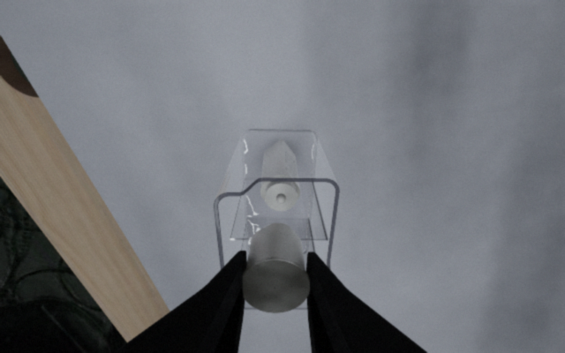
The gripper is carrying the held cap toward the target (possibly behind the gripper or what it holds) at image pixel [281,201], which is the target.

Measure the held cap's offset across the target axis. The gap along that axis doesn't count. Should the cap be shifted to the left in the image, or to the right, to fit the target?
It should be shifted to the right.
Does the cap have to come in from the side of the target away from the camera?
Yes
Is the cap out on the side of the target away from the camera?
Yes
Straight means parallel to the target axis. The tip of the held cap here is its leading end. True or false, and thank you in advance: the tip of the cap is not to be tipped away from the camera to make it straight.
True
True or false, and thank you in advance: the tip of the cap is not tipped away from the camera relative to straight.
False
